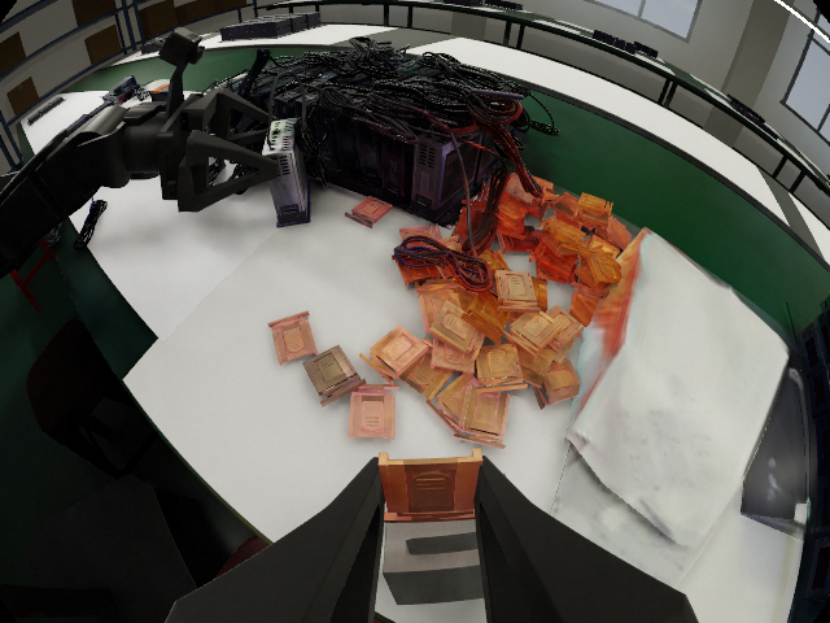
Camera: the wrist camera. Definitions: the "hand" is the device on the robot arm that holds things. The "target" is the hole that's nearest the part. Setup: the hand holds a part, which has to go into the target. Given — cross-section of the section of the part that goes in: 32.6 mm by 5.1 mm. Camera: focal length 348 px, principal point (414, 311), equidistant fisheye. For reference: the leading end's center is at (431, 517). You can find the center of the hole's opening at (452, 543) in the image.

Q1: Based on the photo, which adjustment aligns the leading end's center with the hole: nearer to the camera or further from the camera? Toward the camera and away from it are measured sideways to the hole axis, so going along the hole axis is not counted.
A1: Nearer
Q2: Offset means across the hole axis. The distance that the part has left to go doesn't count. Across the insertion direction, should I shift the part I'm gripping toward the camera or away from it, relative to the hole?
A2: I should shift it toward the camera.
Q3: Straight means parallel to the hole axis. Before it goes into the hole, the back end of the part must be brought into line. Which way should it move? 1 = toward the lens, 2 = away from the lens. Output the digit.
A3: 2
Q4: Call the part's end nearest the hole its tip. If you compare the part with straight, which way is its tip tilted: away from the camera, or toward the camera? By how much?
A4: Away from the camera, 10 degrees
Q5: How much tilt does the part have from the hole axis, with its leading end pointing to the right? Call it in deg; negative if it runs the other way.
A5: -5
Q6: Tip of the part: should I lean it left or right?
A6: Right.
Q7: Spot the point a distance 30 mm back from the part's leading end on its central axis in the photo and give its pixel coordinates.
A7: (430, 469)
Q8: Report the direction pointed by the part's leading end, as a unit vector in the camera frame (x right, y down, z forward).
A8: [0.04, 0.88, 0.47]
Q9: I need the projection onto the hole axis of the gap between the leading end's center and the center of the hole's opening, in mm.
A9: 16 mm
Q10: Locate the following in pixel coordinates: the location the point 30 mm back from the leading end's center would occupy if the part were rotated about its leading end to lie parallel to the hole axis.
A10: (421, 458)
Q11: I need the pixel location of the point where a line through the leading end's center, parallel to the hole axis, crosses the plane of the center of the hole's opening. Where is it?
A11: (435, 540)
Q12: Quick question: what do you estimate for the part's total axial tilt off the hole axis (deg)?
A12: 11 degrees
